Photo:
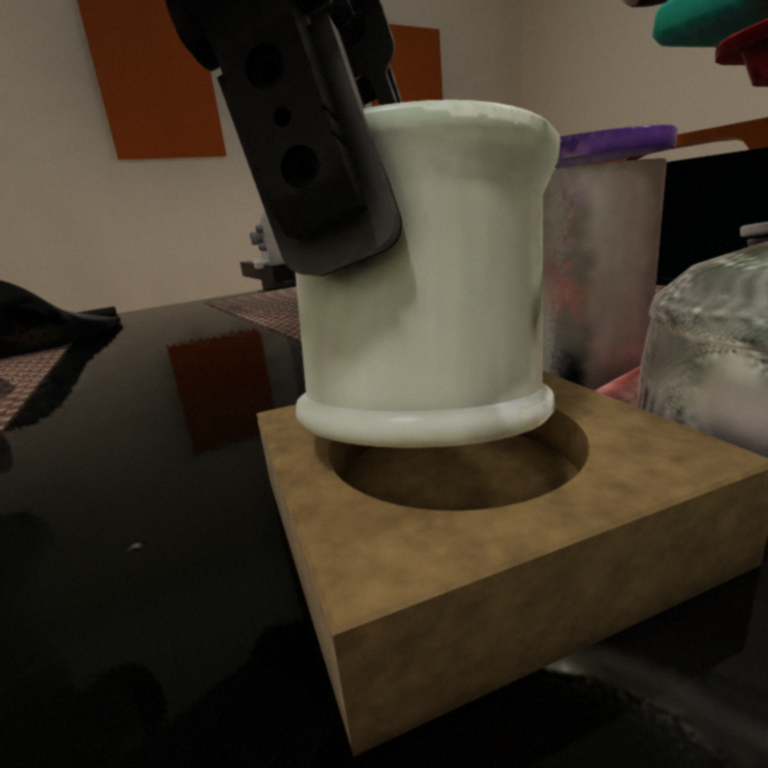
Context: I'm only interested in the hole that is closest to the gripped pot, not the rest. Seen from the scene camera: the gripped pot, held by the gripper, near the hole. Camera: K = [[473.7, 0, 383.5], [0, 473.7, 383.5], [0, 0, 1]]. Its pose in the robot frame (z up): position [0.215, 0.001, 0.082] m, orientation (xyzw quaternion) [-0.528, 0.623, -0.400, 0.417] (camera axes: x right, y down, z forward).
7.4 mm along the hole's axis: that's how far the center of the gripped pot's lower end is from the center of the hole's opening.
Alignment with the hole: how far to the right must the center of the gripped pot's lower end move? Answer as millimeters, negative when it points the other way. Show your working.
Bottom at [422, 410], hole at [452, 436]
Gap along the axis ≈ 7.4 mm
Pushed straight in, it lands at [424, 436]
Its miss has a component of 28.2 px to the left
Scale that way ≈ 3.83 px/mm
Offset = 28.2 / 3.83 = 7.4 mm
Answer: +7.4
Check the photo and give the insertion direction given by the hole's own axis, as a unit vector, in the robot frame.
[0.00, 0.00, -1.00]
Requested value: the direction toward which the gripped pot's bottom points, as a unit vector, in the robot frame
[-0.16, 0.06, -0.98]
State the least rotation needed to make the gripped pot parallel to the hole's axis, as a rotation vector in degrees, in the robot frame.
[-3, -9, 0]
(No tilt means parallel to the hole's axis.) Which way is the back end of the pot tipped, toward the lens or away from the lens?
Away from the lens
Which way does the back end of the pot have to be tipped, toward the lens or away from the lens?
Toward the lens
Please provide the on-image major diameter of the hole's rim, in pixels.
261
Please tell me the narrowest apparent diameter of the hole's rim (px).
120
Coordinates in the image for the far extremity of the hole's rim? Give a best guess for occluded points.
[447, 391]
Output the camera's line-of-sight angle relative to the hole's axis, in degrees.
64
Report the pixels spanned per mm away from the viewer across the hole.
1.7
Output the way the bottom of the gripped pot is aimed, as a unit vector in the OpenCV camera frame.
[0.05, 0.98, 0.17]
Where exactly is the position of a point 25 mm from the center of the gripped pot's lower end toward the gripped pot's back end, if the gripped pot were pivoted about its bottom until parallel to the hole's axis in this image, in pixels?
[415, 315]
